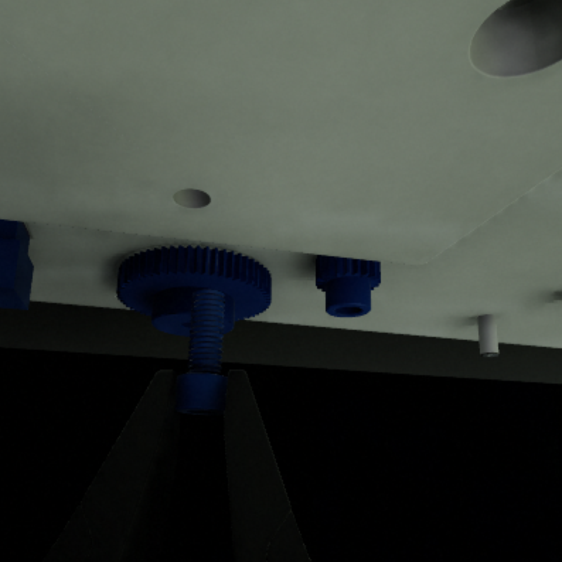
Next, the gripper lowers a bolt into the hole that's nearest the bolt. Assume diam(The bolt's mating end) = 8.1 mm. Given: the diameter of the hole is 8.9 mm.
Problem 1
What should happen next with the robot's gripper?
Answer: Move the bolt 5.3 mm left and 4.3 mm towards the camera. Then push it straight in.
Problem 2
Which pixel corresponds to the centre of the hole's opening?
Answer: (191, 199)
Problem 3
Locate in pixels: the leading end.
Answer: (208, 295)
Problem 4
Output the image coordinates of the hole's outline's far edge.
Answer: (191, 208)
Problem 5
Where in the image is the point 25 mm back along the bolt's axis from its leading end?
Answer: (202, 397)
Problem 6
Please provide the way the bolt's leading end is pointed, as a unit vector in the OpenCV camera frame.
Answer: [0.05, -0.97, 0.23]
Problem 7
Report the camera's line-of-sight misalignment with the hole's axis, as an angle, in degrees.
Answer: 60.0°
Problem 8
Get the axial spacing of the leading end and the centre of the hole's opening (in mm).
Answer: 22.9 mm
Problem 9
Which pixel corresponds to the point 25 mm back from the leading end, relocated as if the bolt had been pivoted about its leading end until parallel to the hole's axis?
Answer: (204, 397)
